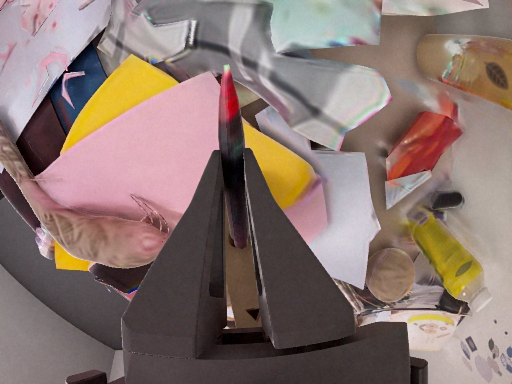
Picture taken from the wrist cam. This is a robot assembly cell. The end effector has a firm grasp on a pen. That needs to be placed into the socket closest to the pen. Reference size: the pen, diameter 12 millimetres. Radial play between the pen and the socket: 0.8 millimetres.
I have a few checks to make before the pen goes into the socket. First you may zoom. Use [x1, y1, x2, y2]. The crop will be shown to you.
[190, 190, 290, 290]
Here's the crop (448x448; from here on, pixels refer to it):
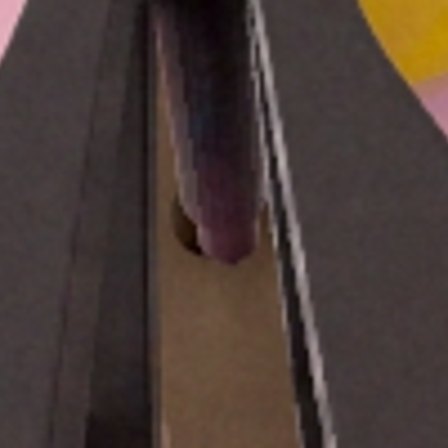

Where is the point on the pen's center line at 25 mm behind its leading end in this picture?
(221, 164)

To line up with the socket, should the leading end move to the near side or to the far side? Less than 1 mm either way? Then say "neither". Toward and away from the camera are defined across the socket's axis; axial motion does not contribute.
Far side

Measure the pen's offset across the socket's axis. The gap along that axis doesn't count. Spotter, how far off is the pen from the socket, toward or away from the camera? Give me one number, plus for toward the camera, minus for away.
+7.6 mm

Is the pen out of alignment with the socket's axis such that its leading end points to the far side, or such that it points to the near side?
Near side

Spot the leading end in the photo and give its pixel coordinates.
(231, 262)

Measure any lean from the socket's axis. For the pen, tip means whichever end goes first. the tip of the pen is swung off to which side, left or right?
right

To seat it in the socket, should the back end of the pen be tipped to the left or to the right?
right

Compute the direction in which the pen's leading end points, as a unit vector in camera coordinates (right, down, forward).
[0.01, 0.71, 0.70]

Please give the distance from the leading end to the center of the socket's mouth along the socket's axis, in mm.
0.2 mm

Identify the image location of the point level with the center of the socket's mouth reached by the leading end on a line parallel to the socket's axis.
(231, 263)

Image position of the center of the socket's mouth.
(213, 216)

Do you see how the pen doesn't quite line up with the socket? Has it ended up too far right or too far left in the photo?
It's ended up too far right.

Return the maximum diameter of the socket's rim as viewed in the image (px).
88 px

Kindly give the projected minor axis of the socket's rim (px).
82 px

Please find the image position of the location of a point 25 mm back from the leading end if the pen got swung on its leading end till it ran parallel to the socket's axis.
(233, 202)
